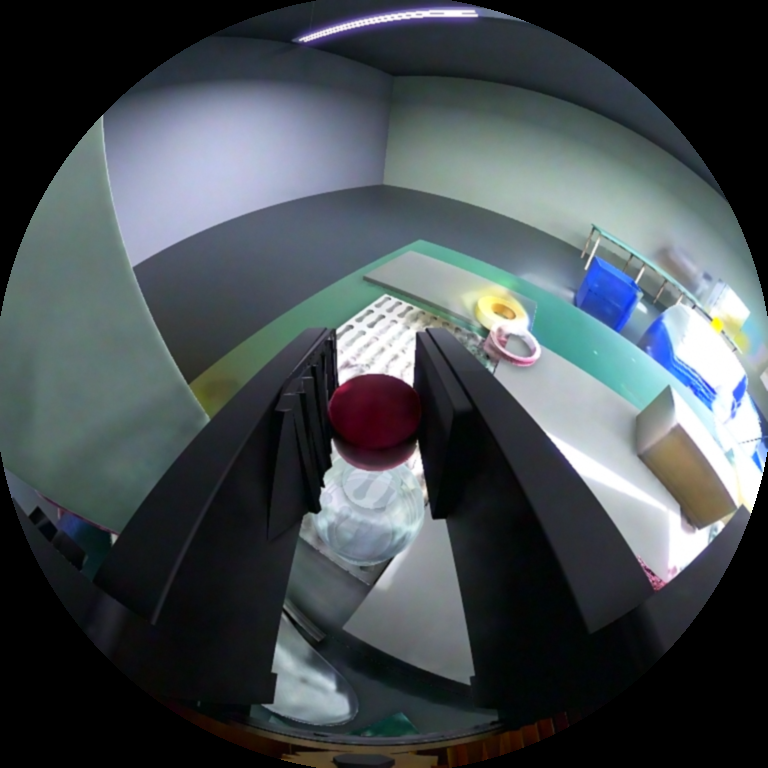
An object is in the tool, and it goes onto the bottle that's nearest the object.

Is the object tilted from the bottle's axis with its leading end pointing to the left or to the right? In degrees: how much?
right, 4°

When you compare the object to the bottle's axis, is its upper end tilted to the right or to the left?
left

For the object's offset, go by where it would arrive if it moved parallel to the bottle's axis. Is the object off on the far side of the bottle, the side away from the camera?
Yes

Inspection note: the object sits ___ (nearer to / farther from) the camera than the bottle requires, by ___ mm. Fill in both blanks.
Farther from, 5.5 mm

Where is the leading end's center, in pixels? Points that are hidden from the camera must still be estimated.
[375, 434]

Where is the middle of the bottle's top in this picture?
[371, 480]

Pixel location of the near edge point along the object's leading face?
[370, 472]

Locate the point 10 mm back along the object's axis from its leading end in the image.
[375, 414]

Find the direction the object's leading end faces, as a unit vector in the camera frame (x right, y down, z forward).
[-0.02, 0.67, 0.74]

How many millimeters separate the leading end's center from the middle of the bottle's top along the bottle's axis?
25.8 mm

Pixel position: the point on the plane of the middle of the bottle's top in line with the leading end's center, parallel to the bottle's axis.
[371, 467]
